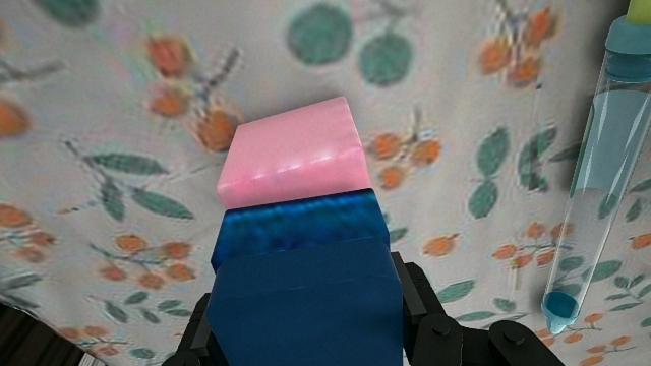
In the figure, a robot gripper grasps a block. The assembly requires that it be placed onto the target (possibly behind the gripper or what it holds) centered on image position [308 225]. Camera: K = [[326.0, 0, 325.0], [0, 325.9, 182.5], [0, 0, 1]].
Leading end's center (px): (310, 251)
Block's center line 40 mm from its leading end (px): (315, 325)
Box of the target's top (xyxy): [211, 149, 386, 282]
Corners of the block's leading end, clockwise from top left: (224, 208), (373, 185), (379, 287), (259, 306)
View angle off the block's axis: 42°
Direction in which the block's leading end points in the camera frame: [-0.08, -0.50, 0.86]
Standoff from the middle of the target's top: 15 mm
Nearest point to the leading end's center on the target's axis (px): (309, 247)
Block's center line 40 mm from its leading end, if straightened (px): (313, 331)
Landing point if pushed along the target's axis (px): (309, 230)
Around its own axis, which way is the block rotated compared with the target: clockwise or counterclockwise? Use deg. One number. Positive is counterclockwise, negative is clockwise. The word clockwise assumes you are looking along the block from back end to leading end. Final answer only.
-8
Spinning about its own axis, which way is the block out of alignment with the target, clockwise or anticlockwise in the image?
It's out clockwise.
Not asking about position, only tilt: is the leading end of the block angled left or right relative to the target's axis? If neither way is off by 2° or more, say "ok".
ok
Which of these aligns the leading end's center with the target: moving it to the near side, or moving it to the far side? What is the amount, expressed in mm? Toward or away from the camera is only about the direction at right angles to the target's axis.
Near side, 3 mm
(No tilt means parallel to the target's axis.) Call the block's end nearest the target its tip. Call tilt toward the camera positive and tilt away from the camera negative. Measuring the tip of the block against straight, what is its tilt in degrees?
-5°
